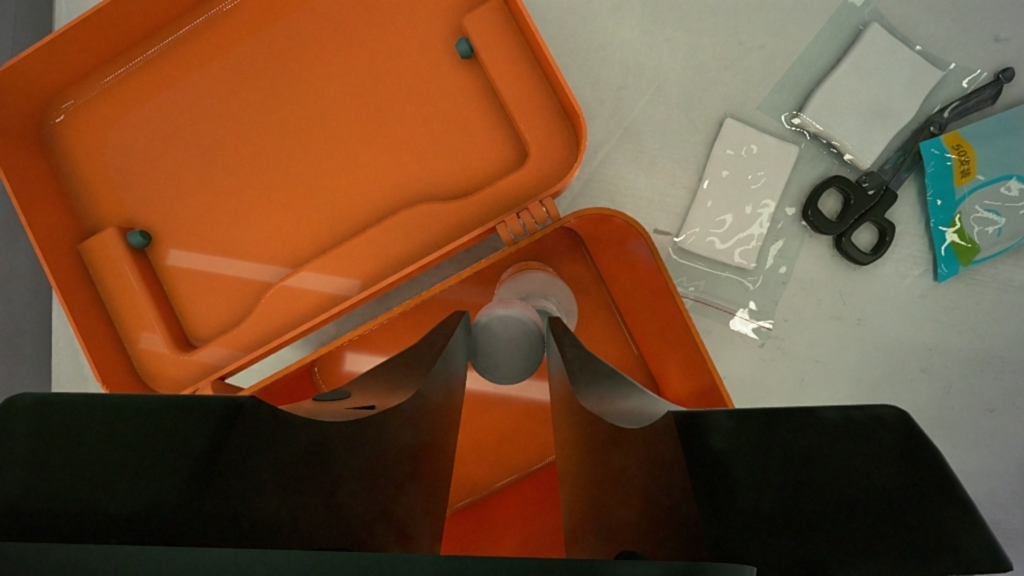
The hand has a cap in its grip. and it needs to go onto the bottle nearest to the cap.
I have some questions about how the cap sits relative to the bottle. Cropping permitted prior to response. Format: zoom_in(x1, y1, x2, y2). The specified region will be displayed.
zoom_in(420, 250, 620, 450)
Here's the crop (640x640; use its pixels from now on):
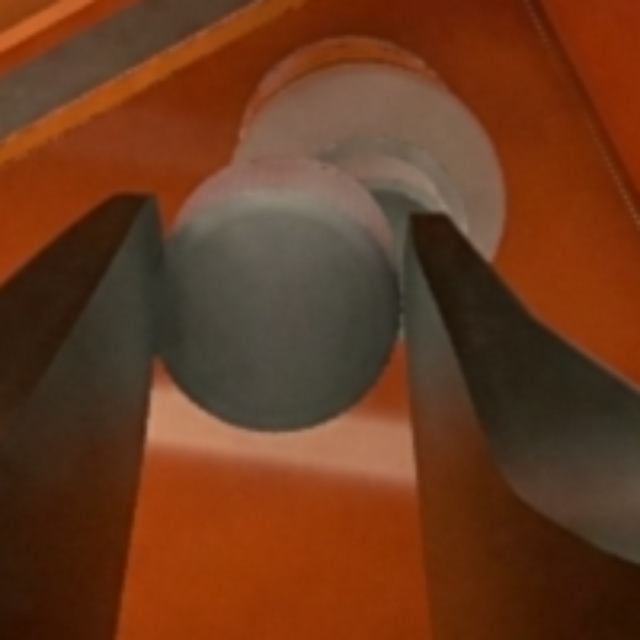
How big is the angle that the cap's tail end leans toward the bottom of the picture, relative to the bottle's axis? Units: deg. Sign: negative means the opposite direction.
0
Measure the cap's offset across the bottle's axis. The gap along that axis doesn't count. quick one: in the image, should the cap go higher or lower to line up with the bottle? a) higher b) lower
b
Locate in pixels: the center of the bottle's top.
x=378, y=261
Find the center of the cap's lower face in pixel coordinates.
x=281, y=268
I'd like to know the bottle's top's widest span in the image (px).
171 px
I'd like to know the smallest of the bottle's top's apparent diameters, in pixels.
164 px
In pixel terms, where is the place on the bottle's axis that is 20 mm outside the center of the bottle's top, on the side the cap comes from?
x=388, y=301
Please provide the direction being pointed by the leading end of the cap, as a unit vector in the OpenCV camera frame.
[0.03, -0.13, 0.99]
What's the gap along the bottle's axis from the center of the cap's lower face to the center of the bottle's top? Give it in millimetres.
Unclear from nearly end-on: roughly 8 to 27 mm. A side view would help.
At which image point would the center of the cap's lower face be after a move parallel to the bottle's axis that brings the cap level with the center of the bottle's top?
x=282, y=234
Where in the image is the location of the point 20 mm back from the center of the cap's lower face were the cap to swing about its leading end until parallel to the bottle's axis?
x=278, y=315
